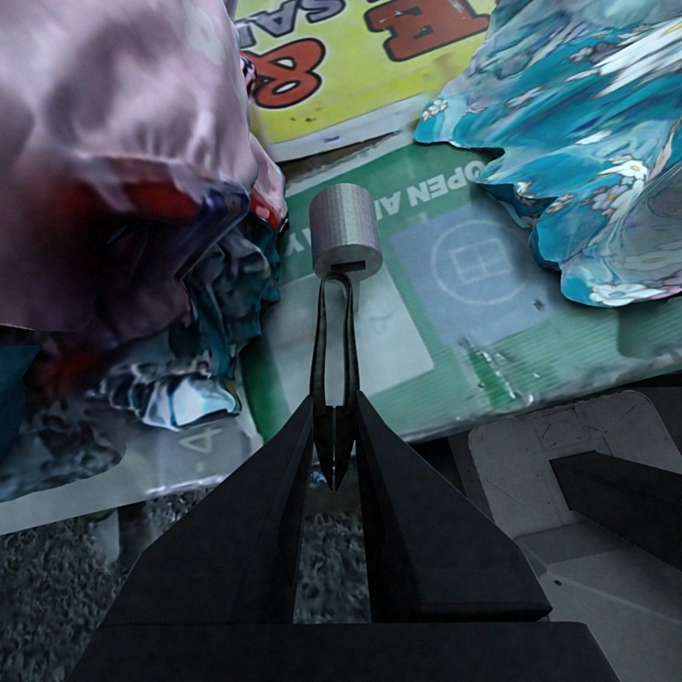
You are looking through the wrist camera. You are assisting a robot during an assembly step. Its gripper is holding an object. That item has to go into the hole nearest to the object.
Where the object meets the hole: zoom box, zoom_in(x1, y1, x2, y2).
zoom_in(260, 220, 400, 360)
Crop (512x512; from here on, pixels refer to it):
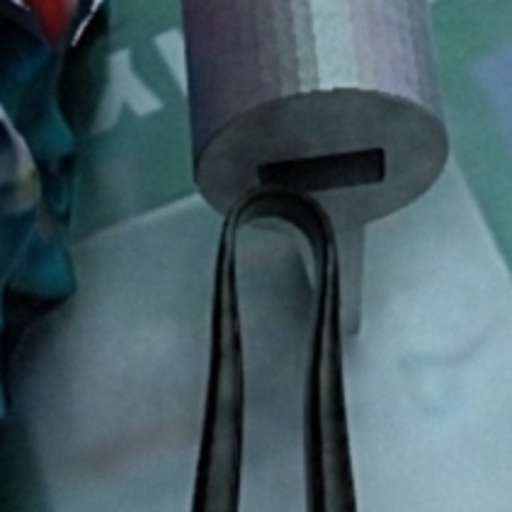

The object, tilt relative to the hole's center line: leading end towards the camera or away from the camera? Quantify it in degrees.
0 deg

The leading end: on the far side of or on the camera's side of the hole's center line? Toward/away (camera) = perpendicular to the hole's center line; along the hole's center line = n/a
Far side

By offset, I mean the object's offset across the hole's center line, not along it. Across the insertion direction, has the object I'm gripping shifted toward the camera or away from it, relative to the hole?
It has shifted away from the camera.

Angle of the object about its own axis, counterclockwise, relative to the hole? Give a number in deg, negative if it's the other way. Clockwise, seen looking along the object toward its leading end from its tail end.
-17

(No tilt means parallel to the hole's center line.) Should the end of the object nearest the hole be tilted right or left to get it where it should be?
left

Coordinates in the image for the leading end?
(276, 196)

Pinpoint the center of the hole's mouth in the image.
(322, 173)

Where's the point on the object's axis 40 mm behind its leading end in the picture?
(274, 459)

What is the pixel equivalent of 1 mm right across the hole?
6.8

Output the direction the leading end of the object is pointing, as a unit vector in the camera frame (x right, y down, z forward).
[0.00, -0.97, 0.23]

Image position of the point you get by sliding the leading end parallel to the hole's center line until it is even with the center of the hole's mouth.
(275, 184)

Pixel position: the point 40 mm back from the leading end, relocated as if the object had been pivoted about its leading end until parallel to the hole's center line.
(301, 457)

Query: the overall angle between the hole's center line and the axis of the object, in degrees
5 deg
